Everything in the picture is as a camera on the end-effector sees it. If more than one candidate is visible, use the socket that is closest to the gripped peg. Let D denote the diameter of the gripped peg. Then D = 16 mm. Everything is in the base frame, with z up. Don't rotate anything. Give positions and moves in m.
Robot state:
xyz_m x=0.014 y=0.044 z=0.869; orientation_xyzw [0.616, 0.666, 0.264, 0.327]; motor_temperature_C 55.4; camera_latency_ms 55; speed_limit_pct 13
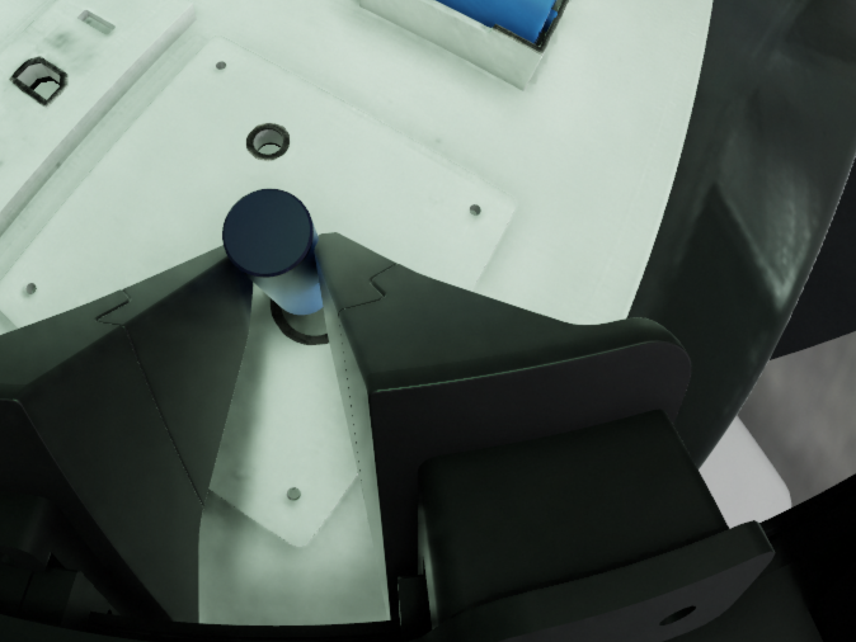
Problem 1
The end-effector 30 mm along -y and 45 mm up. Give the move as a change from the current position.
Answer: x=0.000 y=-0.030 z=0.045
